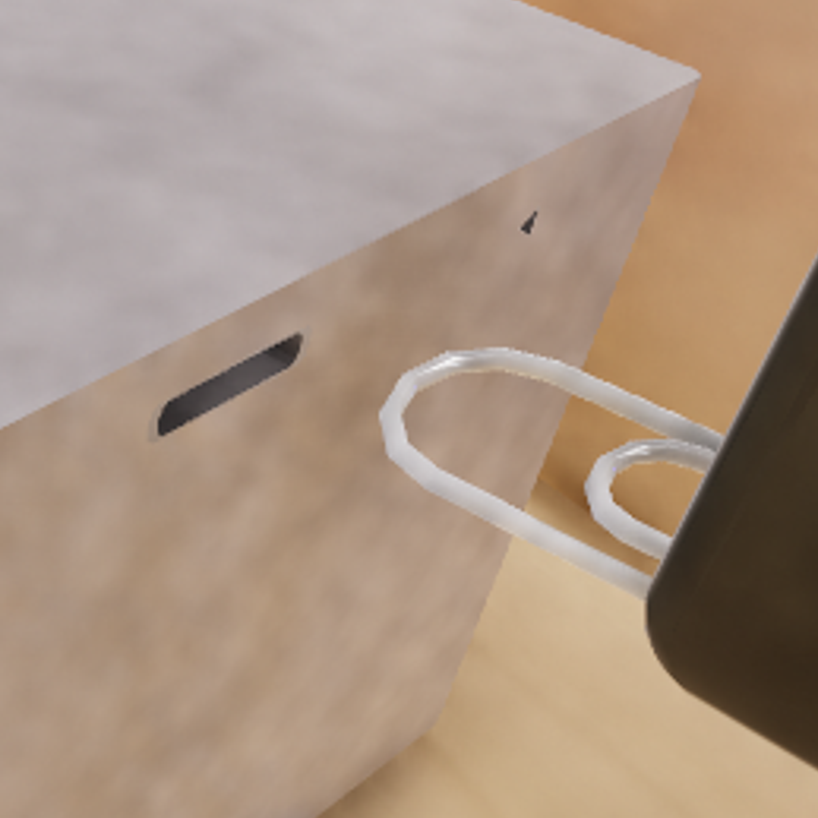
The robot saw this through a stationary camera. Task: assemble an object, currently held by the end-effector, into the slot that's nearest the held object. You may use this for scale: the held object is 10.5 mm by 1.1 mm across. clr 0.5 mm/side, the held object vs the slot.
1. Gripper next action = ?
Tilt the object's tail end 2° toward the bottom of the picture, pivoting on its leading end. Roll it 12° clockwise, as seen from its tail end. Shift the object 4 mm toward the bottom of the picture. Then slide it straight in.
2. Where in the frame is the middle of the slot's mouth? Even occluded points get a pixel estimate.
(232, 382)
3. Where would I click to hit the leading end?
(400, 378)
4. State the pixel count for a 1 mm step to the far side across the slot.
9.0
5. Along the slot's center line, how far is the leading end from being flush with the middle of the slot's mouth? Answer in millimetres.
8 mm
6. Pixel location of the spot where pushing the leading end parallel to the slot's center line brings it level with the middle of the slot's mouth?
(271, 308)
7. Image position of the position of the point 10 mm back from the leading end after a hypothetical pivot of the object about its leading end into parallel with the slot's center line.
(579, 476)
